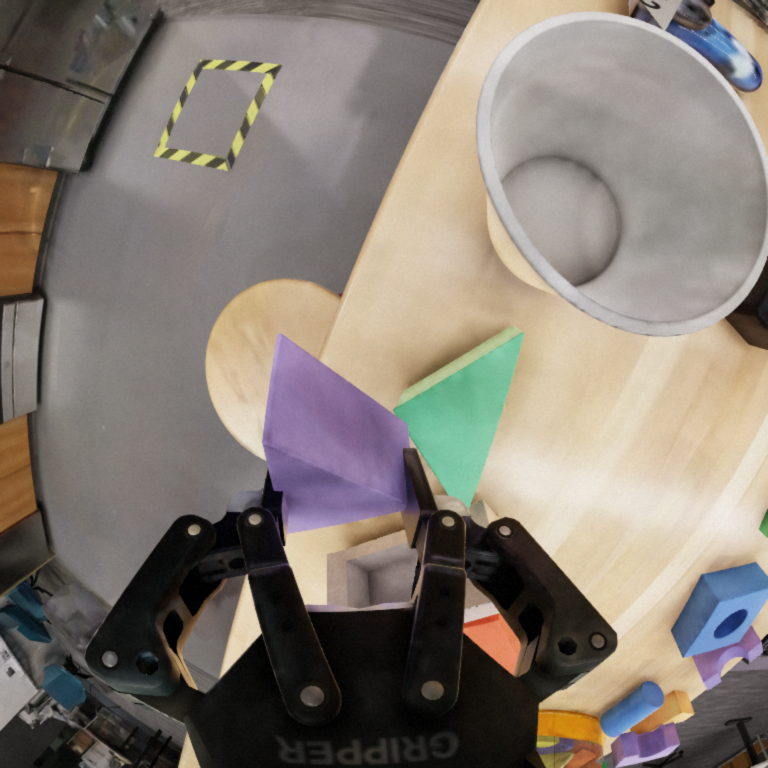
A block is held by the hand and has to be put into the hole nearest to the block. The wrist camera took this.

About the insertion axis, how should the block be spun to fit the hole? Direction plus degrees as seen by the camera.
CCW 9°
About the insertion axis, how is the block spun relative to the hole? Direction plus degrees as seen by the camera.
CW 9°
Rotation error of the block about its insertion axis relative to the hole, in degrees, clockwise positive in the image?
+9
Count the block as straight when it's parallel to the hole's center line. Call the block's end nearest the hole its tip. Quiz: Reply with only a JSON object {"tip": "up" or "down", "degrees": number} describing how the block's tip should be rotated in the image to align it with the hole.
{"tip": "down", "degrees": 11}
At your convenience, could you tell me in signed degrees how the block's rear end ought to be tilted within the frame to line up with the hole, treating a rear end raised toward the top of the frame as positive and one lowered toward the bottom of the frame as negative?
+11°
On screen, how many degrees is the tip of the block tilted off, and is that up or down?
11°, up
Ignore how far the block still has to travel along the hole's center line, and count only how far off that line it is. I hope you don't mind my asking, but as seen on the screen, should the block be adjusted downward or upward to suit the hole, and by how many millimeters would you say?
Downward, 24.8 mm
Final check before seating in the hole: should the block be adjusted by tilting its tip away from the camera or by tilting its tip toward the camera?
It should be adjusted by tilting its tip 5° toward the camera.
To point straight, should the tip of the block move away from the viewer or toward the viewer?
toward
